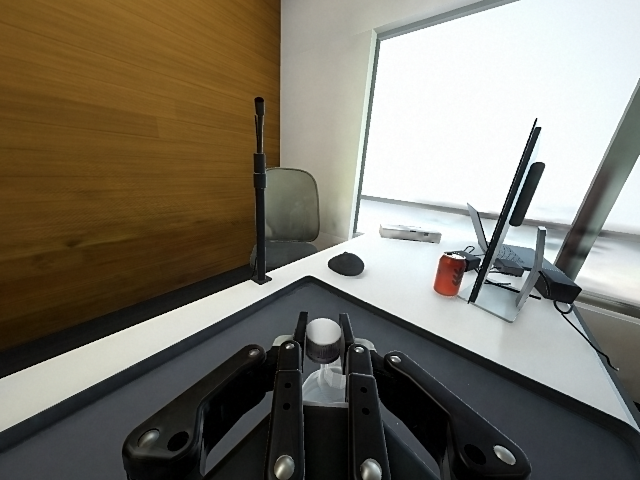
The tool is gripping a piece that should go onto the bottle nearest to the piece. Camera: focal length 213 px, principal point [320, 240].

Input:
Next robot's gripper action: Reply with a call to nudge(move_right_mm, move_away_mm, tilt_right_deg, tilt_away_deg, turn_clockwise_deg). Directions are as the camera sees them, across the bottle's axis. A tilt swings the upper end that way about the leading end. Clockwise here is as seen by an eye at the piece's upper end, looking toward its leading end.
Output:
nudge(13.4, 4.3, 1, 1, 0)
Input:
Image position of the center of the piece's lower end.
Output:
[322, 348]
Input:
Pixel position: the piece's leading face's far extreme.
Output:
[324, 334]
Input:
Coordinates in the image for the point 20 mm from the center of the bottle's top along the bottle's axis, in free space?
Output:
[341, 342]
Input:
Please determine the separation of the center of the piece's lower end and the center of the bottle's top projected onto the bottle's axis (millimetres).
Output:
16.4 mm
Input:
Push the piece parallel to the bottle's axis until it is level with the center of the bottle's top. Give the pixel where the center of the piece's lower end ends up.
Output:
[320, 365]
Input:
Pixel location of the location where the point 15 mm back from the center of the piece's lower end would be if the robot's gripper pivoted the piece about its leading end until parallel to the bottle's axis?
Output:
[323, 331]
